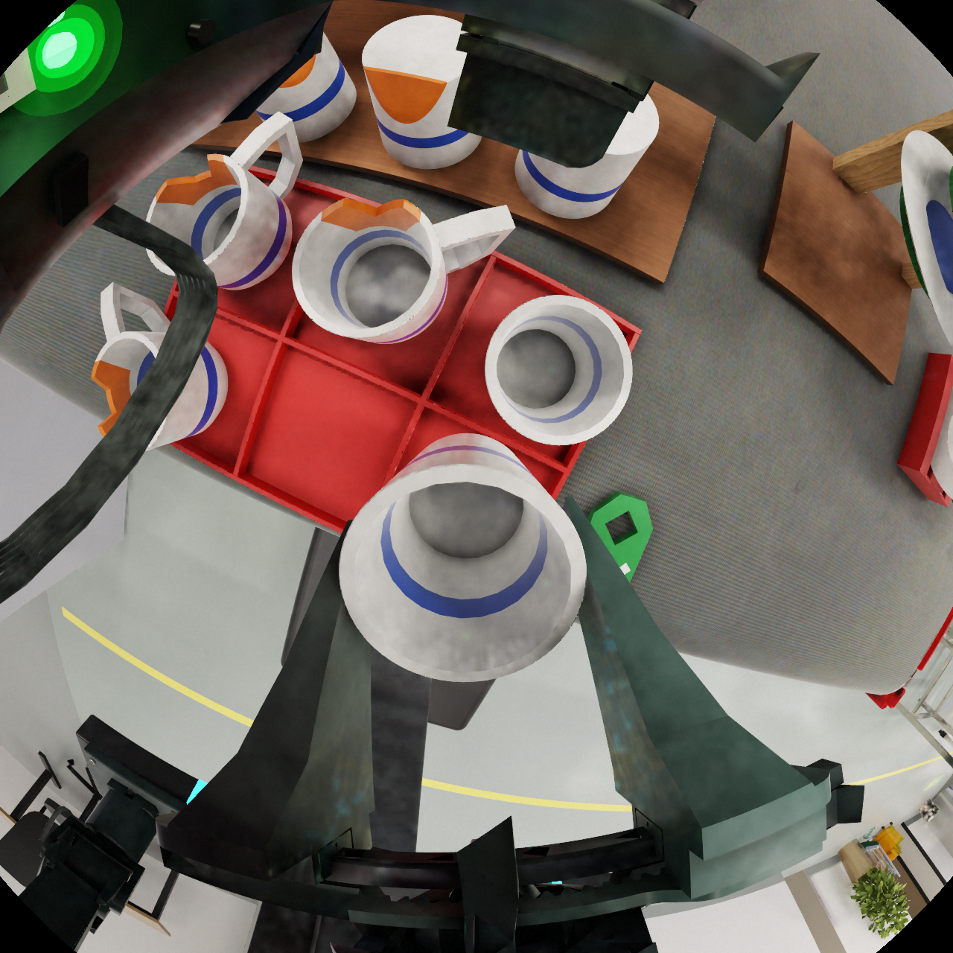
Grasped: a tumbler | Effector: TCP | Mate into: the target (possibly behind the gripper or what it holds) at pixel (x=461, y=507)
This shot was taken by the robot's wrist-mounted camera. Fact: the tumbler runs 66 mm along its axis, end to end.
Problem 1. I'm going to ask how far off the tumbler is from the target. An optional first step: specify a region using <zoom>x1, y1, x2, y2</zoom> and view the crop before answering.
<zoom>230, 260, 700, 730</zoom>
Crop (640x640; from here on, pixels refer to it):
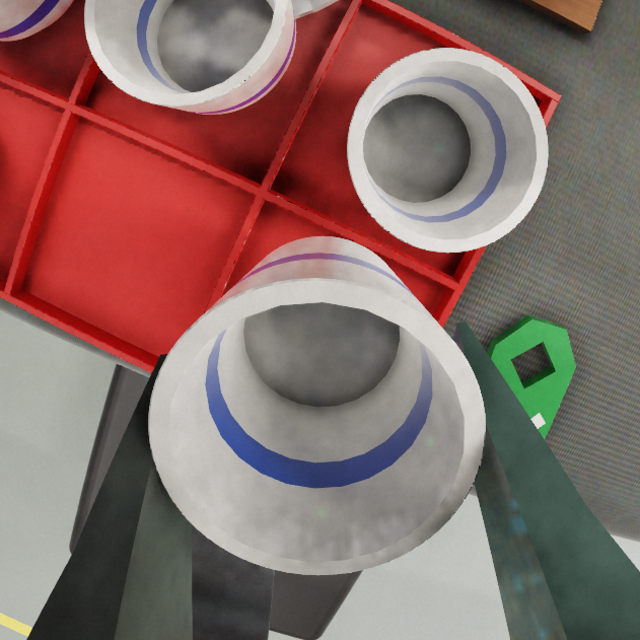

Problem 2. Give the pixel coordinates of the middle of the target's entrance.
(315, 337)

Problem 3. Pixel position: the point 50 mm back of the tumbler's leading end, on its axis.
(318, 403)

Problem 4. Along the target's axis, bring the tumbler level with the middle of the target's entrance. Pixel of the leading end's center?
(322, 272)

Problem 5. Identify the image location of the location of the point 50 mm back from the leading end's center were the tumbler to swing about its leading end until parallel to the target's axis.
(321, 405)

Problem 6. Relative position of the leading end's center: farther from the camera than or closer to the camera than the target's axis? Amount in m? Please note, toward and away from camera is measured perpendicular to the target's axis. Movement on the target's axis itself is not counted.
Closer, 0.024 m

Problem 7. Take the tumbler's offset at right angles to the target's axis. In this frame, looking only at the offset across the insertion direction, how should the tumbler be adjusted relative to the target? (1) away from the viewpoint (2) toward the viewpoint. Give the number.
1

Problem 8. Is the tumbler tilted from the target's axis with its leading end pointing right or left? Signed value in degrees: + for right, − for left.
+1

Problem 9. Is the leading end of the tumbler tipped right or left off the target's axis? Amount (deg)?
Right, 1°

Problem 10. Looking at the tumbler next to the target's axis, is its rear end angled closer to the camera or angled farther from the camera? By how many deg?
0°

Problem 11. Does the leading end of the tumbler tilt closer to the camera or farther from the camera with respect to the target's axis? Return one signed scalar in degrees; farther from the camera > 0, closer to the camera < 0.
0
